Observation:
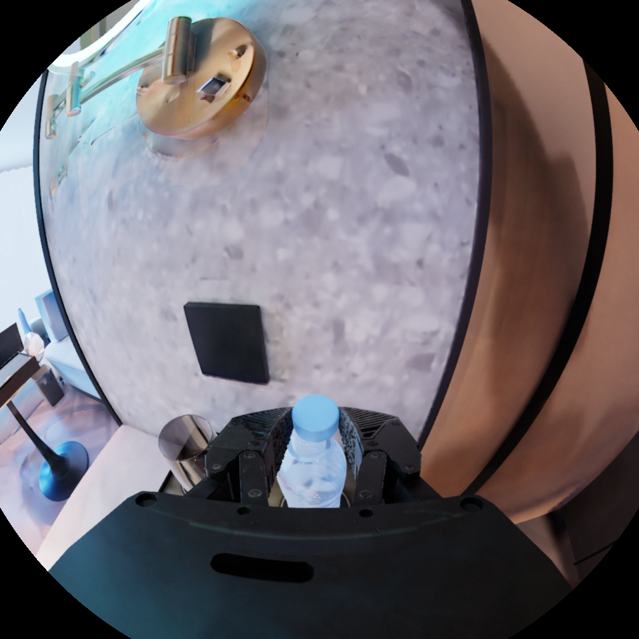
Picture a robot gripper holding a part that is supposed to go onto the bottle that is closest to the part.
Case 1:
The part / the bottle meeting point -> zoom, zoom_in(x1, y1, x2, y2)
zoom_in(270, 390, 370, 490)
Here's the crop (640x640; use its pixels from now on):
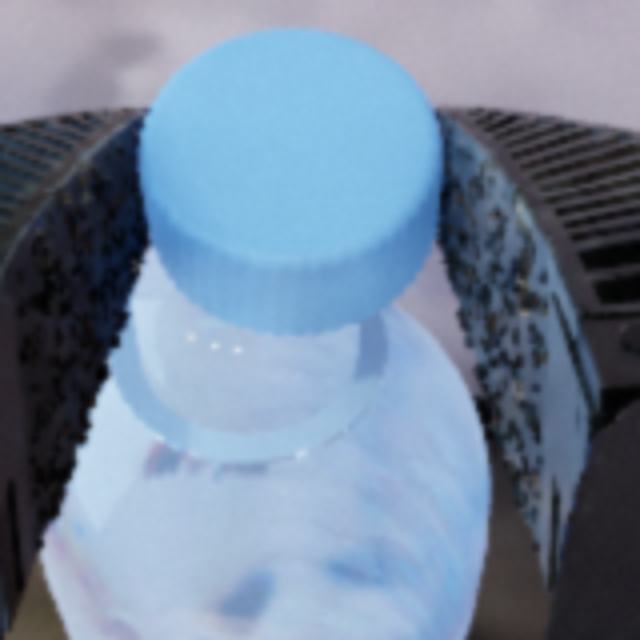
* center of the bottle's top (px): (245, 294)
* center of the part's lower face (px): (293, 212)
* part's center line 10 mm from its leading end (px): (290, 160)
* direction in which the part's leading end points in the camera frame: [0.02, 0.83, 0.56]
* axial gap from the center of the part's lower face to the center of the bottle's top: 14.5 mm

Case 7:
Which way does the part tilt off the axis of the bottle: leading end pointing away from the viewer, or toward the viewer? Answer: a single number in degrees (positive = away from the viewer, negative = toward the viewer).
6

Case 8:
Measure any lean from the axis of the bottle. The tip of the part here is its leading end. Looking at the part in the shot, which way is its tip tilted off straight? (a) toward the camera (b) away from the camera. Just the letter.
b

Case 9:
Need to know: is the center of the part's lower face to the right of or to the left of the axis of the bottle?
right

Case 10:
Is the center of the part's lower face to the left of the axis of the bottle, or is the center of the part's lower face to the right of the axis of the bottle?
right

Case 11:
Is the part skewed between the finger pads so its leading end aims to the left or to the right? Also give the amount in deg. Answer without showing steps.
0 degrees
